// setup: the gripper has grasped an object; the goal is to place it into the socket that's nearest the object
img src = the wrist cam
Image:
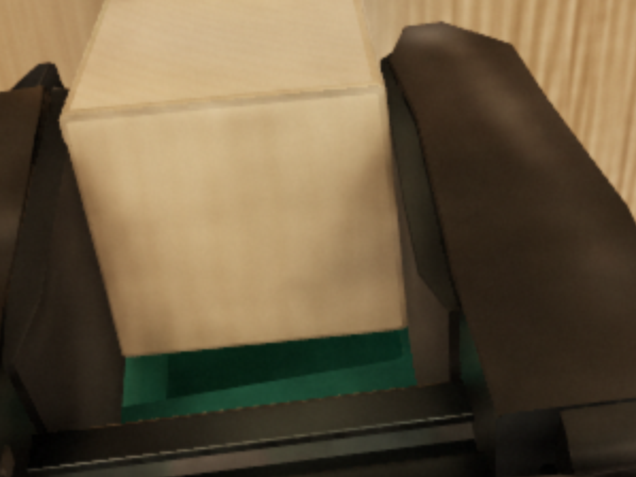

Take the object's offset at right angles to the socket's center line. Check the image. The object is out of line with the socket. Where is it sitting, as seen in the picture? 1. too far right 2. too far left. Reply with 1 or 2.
1

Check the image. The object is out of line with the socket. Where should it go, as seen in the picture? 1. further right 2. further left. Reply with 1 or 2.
2

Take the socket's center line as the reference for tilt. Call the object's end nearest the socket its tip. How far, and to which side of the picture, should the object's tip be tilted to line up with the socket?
6° to the right

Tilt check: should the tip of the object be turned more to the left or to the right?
right

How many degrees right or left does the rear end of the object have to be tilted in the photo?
6° left.

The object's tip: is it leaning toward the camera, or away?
toward

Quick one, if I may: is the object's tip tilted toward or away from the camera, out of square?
Toward

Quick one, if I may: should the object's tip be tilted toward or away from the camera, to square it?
Away

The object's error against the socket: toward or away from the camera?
Toward

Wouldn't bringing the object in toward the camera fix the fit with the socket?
No
